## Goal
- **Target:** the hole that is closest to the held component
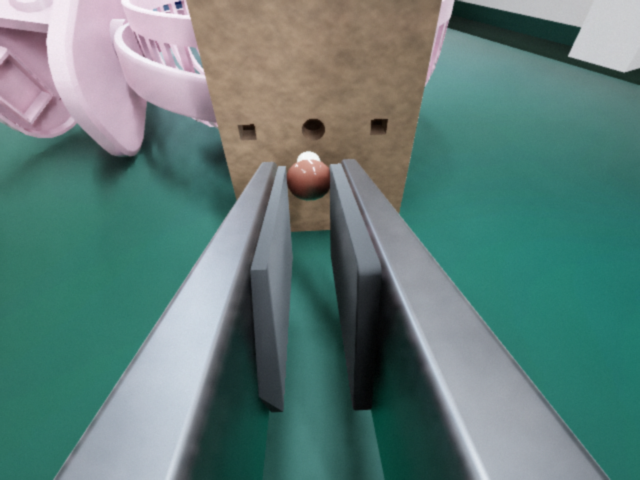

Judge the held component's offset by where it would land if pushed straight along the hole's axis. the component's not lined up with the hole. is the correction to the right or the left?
to the right
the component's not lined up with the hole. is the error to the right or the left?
to the left
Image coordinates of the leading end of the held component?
(308, 162)
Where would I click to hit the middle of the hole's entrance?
(313, 129)
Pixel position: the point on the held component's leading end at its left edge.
(296, 162)
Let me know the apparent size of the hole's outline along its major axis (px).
24
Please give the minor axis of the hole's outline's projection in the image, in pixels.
22
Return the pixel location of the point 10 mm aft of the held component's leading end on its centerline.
(309, 181)
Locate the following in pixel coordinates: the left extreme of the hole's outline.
(301, 130)
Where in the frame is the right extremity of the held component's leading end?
(320, 161)
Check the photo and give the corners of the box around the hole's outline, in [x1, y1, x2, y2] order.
[301, 118, 324, 140]
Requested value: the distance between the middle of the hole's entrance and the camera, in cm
11.4 cm
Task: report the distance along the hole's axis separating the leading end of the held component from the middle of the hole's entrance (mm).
19.6
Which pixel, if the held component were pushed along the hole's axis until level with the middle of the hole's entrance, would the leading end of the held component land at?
(307, 130)
